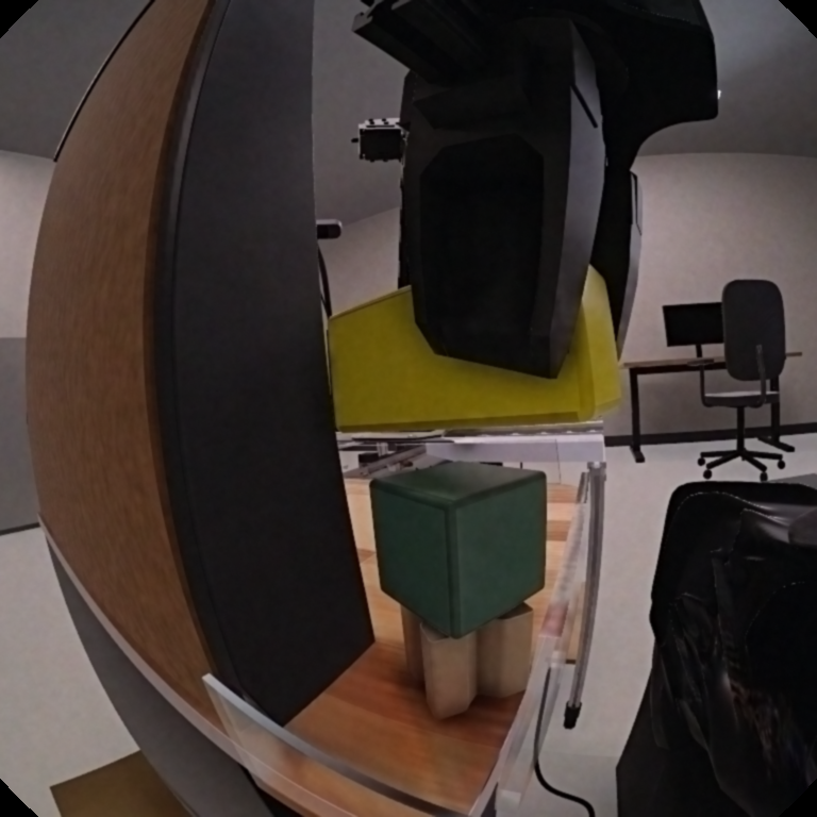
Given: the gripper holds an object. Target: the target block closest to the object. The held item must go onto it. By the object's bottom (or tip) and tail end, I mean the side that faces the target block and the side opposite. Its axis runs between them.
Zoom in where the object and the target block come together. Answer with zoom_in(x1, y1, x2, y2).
zoom_in(220, 130, 710, 620)
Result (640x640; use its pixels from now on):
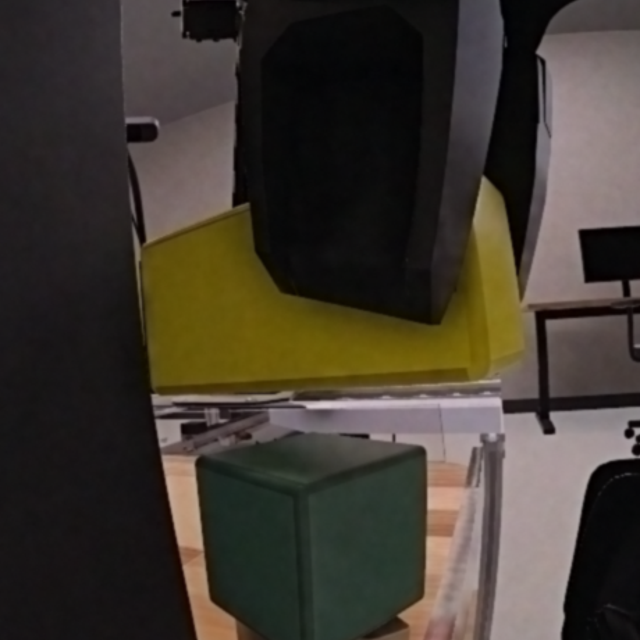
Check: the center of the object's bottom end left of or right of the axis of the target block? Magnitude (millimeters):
Right, 4.3 mm
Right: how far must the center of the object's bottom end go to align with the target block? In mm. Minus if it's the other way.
-4.3
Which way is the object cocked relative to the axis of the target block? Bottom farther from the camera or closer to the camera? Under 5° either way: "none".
none
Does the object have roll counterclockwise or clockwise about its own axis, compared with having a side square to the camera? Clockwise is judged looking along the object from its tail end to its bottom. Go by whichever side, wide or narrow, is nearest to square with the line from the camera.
Clockwise
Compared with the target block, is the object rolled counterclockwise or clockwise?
Counterclockwise
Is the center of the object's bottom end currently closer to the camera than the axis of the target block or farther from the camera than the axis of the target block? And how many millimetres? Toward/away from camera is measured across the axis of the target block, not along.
Closer, 0.5 mm
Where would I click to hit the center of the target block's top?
(308, 451)
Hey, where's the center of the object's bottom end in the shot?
(329, 382)
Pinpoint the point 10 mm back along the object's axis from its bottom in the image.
(323, 322)
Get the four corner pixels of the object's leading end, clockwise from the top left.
(149, 397), (249, 381), (526, 363), (487, 383)
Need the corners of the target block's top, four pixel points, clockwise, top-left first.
(190, 455), (314, 429), (430, 443), (298, 487)
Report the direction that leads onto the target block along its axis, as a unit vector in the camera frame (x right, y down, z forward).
[0.08, 1.00, 0.03]
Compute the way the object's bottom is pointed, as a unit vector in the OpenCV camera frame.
[0.10, 0.99, 0.01]
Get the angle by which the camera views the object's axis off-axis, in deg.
86°
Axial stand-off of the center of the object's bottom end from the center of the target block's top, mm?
11.5 mm
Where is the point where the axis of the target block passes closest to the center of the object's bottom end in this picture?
(303, 384)
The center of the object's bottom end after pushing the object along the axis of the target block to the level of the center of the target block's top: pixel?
(333, 450)
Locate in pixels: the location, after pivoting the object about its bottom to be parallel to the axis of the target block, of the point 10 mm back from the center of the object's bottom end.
(324, 322)
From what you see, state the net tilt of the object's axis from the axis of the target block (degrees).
2°
